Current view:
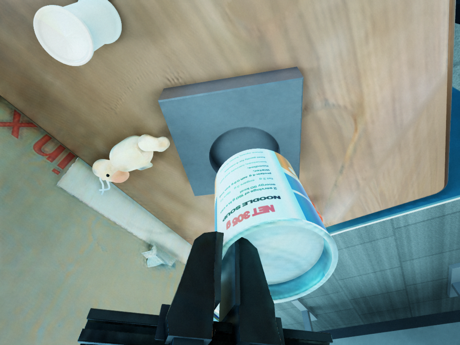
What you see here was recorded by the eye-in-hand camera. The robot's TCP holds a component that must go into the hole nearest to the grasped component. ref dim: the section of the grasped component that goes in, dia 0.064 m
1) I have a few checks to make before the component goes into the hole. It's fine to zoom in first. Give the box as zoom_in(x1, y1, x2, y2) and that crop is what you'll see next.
zoom_in(150, 60, 410, 320)
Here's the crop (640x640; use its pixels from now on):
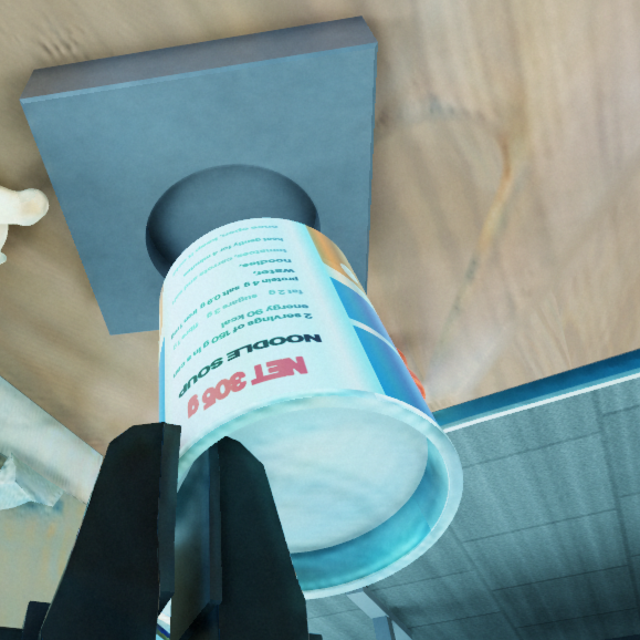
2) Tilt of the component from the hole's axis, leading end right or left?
Left
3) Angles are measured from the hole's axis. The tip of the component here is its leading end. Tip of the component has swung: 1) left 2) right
1
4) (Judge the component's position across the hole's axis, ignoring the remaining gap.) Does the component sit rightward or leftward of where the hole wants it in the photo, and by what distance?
Rightward, 6 mm
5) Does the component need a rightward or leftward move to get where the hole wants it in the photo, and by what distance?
Leftward, 6 mm
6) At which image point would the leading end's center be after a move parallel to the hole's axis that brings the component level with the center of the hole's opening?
(249, 237)
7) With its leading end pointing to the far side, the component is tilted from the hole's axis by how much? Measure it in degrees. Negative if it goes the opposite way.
11
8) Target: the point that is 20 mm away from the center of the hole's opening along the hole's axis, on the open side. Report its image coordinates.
(235, 276)
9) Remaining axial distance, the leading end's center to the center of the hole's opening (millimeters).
36 mm
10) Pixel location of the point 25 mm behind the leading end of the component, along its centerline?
(269, 355)
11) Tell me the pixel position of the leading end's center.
(257, 306)
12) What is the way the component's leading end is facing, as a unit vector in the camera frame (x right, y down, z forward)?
[-0.05, -0.51, 0.86]
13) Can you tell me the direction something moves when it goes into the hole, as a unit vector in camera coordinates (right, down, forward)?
[0.00, -0.67, 0.74]
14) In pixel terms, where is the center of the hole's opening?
(232, 239)
